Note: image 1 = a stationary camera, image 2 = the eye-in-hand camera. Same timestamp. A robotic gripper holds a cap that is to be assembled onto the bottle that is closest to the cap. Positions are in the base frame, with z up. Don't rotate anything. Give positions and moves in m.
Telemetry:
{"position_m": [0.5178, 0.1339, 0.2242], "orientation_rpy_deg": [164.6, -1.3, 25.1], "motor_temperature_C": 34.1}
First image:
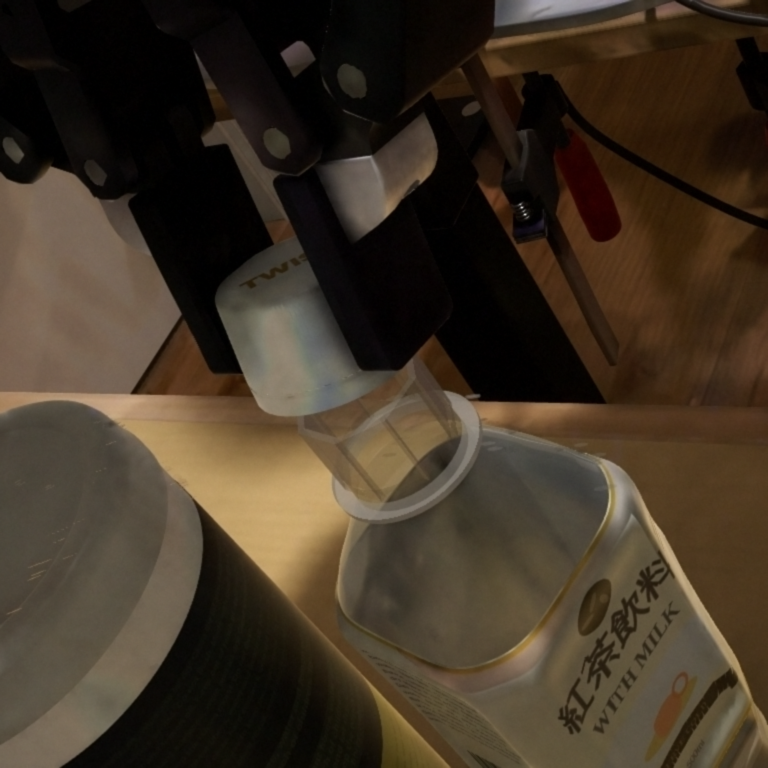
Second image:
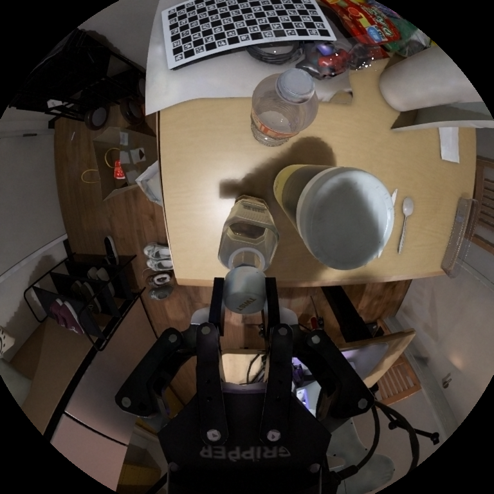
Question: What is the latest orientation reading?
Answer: [164.6, -1.3, 25.1]
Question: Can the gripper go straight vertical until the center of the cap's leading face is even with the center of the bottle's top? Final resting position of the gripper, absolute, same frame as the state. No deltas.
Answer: [0.5178, 0.1339, 0.2179]
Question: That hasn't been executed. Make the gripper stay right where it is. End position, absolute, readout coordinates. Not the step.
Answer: [0.5178, 0.1339, 0.2242]
